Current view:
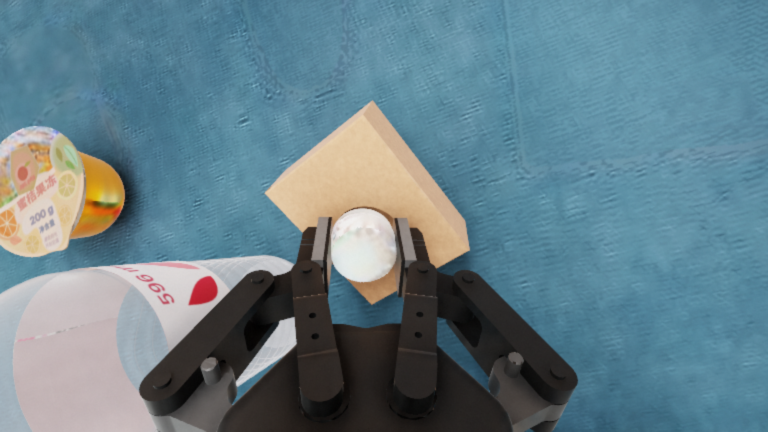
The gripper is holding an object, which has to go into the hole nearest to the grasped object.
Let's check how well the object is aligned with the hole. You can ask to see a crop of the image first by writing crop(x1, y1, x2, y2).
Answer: crop(300, 140, 460, 300)
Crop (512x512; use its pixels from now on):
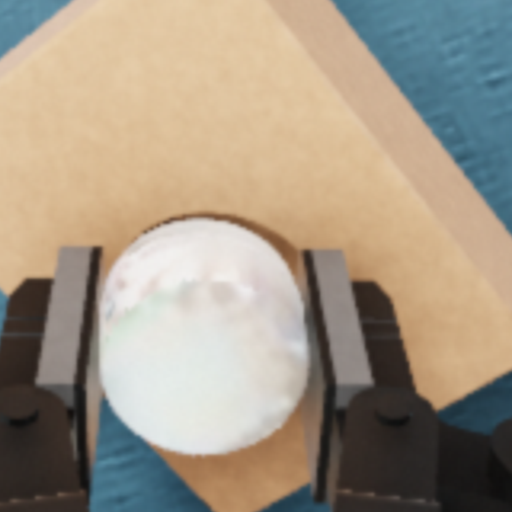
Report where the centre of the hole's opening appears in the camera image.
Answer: (217,311)
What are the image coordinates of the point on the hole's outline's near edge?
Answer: (245,217)
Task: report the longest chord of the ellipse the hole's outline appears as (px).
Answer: 220 px
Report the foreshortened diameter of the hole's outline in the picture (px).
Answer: 185 px
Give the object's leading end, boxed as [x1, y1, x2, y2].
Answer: [102, 218, 297, 391]
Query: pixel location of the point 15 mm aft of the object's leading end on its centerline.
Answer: (203,355)
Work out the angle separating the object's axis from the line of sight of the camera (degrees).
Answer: 28 deg
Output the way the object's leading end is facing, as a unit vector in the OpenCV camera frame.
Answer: [-0.08, -0.43, 0.90]
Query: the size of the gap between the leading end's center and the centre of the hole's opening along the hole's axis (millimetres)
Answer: 14 mm
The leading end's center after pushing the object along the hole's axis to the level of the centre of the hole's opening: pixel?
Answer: (213,266)
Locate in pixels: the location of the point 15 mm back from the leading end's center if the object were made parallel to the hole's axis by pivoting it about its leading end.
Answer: (185,358)
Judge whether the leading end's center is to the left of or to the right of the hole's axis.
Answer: left
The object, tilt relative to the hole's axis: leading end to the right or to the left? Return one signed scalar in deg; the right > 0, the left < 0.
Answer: -10
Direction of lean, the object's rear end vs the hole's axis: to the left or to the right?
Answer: right
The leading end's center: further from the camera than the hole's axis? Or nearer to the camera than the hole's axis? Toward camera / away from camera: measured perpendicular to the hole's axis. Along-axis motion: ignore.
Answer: nearer
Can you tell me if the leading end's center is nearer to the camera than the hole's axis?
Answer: yes
